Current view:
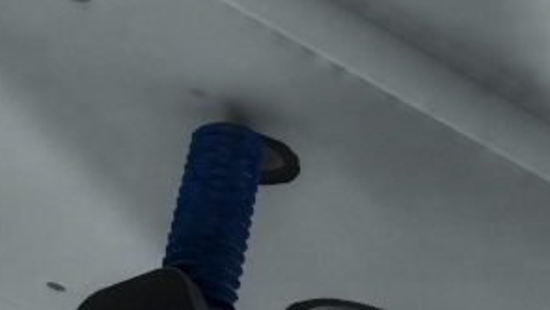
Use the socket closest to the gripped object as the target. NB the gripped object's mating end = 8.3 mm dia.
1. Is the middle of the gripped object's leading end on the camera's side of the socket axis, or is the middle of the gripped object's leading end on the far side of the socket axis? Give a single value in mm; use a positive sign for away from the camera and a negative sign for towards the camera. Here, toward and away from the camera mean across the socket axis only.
-10
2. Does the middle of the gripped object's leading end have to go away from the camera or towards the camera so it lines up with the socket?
away
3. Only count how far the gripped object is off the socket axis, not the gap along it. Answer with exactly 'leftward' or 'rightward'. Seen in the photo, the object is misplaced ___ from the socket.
leftward
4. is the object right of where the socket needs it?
no
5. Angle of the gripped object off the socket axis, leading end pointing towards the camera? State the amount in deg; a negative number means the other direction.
1
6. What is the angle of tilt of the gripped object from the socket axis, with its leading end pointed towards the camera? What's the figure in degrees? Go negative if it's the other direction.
1
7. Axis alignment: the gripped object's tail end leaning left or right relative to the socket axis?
right
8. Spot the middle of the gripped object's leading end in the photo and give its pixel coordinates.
(229,139)
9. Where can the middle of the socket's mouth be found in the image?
(248,158)
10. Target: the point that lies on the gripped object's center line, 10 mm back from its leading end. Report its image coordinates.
(210,225)
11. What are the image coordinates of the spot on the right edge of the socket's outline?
(284,168)
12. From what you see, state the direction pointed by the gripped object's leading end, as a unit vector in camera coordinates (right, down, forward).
[0.17, -0.75, 0.64]
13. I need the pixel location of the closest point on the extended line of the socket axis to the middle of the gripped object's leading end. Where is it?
(241,183)
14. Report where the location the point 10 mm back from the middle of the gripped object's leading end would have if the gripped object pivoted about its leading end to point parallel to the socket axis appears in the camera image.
(204,222)
